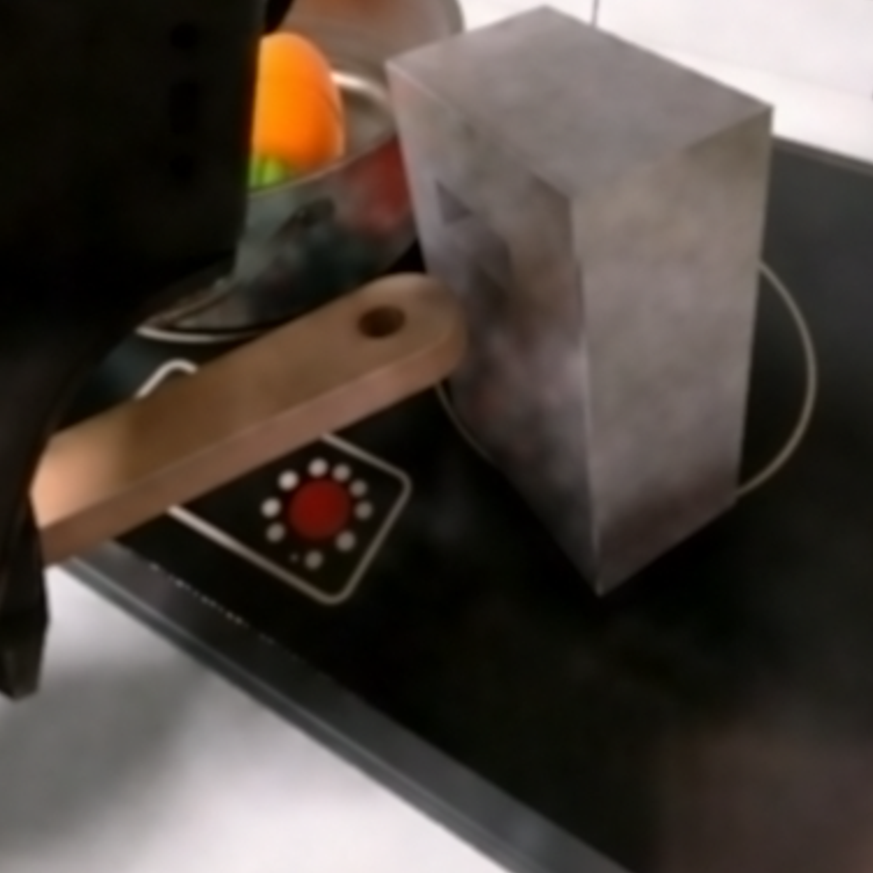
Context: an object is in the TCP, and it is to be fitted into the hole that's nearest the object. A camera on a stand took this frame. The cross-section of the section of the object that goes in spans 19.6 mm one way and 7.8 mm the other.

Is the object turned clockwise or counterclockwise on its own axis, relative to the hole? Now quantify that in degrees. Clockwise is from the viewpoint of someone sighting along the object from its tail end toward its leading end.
1° counterclockwise
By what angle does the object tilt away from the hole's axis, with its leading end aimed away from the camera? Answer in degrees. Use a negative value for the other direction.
1
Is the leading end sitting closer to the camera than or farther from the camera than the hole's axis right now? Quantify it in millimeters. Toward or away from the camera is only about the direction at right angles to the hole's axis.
8 mm farther
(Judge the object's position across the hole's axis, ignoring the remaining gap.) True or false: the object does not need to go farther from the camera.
True
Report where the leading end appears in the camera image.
(455, 305)
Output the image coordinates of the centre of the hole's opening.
(473, 235)
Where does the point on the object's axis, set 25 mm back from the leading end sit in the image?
(313, 373)
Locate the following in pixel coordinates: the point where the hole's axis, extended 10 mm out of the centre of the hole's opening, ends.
(416, 261)
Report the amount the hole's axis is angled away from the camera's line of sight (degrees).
70
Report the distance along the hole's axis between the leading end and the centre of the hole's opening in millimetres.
5 mm
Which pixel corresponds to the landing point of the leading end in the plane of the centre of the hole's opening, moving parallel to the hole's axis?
(481, 292)
